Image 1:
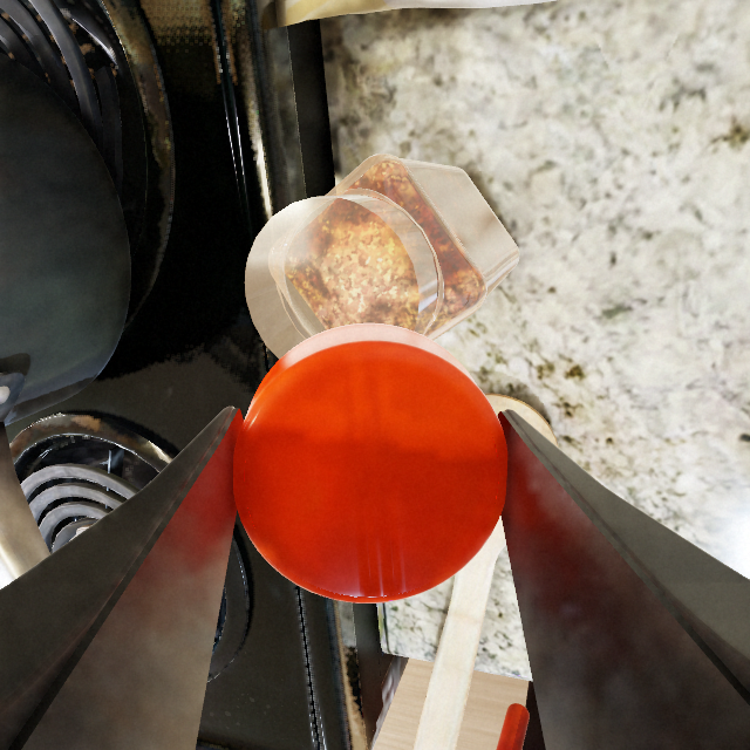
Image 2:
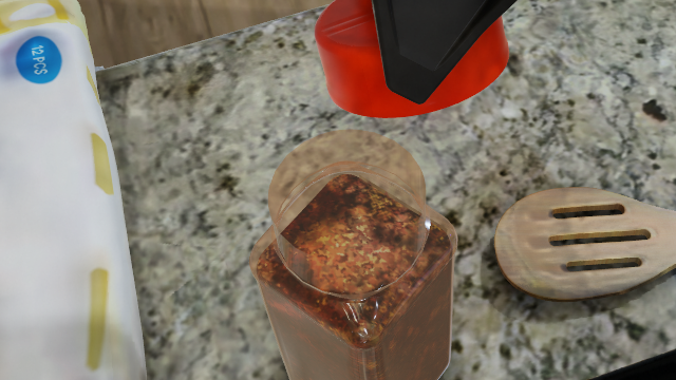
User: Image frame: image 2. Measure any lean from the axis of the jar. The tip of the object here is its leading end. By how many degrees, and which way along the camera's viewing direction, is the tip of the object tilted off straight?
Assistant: 22° toward the camera

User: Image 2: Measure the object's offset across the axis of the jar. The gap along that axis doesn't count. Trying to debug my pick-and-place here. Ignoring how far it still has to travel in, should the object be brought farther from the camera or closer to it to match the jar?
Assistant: Closer

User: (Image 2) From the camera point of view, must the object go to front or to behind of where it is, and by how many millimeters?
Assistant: To front, 26.7 mm

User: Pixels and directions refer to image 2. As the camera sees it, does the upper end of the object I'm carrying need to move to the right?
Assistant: Yes

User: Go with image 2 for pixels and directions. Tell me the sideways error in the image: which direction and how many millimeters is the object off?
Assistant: Right, 24.6 mm

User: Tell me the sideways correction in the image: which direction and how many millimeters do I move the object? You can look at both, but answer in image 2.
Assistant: Left, 24.6 mm
